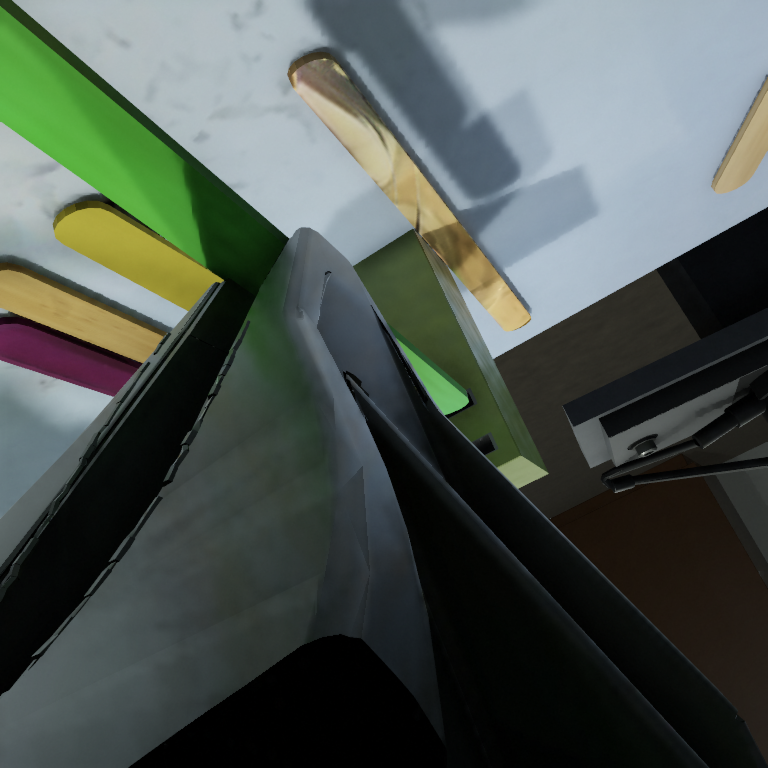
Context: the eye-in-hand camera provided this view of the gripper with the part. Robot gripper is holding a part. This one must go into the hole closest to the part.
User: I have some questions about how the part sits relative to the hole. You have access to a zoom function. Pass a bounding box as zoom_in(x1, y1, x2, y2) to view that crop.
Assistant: zoom_in(380, 320, 550, 490)
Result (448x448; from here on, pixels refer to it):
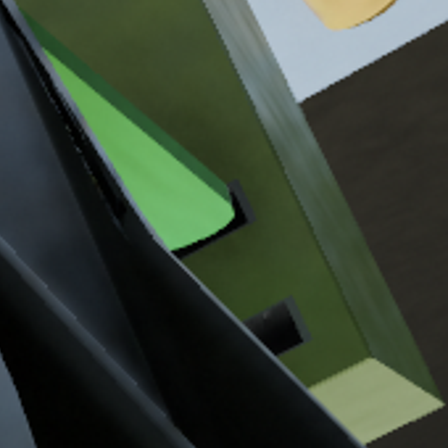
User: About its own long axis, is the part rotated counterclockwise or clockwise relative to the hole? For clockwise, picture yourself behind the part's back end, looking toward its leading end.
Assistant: clockwise
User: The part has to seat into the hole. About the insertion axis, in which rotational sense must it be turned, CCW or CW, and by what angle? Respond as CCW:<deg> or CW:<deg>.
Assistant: CCW:9.8
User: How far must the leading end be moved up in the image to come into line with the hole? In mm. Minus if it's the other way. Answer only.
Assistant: 1
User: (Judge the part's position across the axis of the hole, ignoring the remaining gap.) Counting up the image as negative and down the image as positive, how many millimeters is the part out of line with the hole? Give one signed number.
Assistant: +1 mm
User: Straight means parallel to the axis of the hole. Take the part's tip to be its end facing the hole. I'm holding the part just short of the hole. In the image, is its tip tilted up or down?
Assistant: Down
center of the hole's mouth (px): (167, 242)
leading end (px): (180, 236)
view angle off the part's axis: 28.0 degrees
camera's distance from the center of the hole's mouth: 15.9 cm
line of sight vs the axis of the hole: 24.8 degrees
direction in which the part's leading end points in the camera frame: [0.44, 0.32, 0.84]
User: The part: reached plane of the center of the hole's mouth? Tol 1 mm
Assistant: no
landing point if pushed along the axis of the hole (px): (200, 248)
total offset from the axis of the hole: 3 mm
